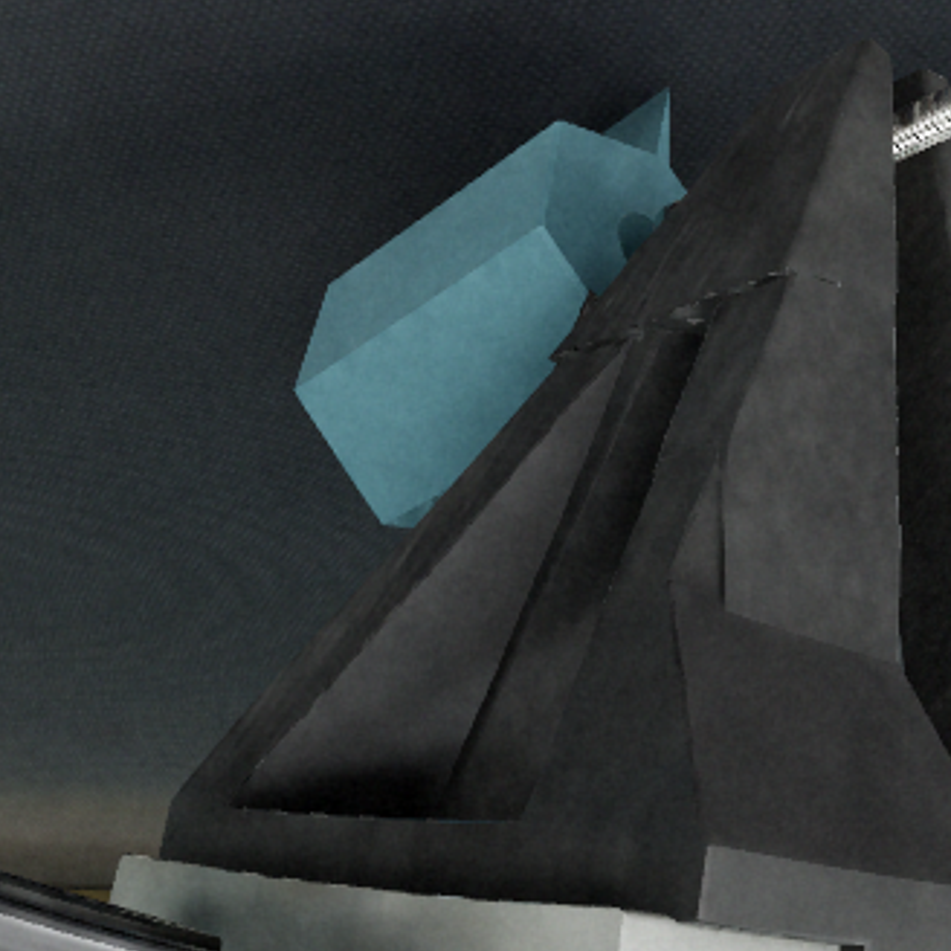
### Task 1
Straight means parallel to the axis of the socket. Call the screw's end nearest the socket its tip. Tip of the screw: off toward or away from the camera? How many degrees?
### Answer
Away, 16°
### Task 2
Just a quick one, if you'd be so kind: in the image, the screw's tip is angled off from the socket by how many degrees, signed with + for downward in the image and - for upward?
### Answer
-6°
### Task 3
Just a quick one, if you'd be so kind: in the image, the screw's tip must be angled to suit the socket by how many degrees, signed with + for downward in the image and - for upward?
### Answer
+6°
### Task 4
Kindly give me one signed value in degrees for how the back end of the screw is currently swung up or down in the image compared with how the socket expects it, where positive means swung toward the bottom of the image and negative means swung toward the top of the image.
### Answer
+6°
